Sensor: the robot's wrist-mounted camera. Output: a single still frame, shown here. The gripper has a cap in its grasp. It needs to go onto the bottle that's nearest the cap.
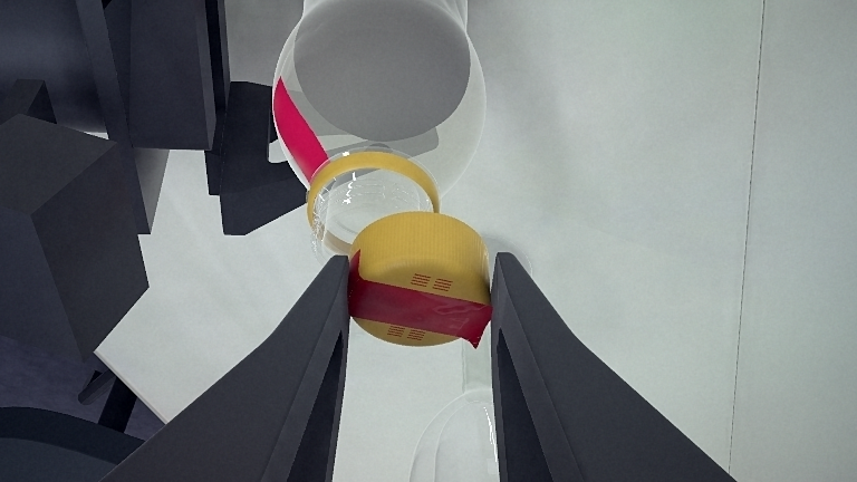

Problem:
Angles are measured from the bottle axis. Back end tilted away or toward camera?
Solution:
away

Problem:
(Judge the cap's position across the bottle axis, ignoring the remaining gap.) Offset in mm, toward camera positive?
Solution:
2.1 mm

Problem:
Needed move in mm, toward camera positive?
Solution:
-2.1 mm

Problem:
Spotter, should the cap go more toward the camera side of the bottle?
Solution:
No

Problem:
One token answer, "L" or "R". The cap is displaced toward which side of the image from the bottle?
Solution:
R
